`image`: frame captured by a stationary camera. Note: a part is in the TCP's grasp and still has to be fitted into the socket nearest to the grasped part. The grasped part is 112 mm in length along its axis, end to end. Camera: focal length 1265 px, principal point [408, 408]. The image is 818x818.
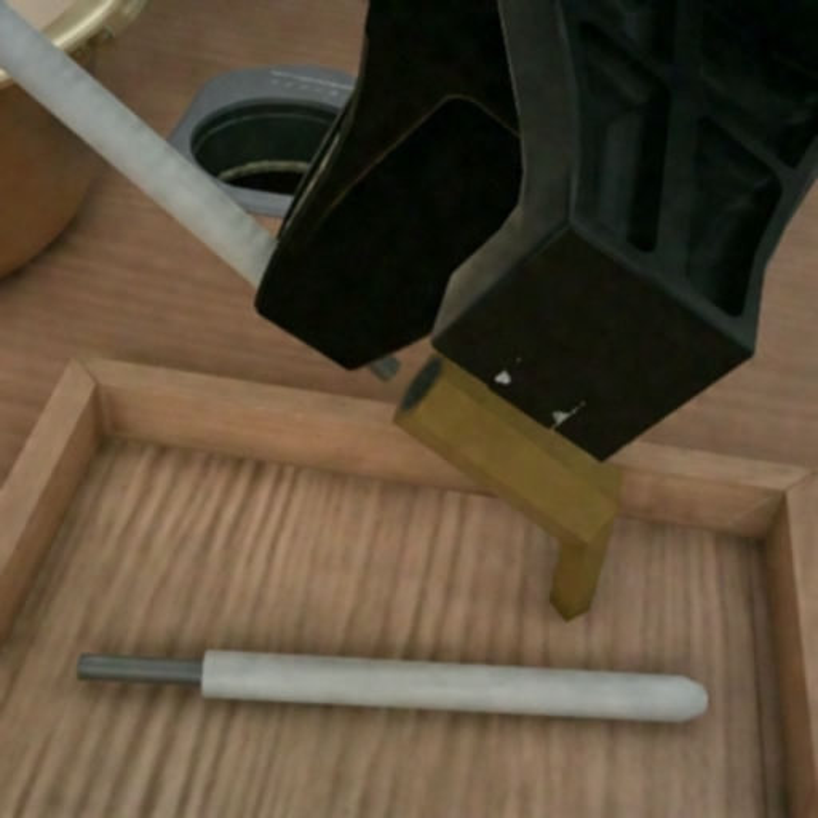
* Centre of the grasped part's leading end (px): [392, 372]
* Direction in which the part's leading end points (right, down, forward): [0.71, 0.61, 0.34]
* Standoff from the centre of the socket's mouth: 6.0 mm
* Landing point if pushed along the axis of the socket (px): [418, 391]
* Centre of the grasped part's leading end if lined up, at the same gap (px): [395, 364]

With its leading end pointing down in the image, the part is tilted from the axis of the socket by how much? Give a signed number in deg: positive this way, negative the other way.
5

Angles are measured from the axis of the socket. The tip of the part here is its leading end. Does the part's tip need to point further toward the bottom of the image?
No

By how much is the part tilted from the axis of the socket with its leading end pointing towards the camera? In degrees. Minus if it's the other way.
-4

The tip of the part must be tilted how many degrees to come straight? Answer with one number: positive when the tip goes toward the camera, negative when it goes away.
+4°

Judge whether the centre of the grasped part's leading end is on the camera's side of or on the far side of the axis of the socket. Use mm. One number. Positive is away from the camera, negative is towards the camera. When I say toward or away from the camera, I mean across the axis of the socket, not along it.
-1.5
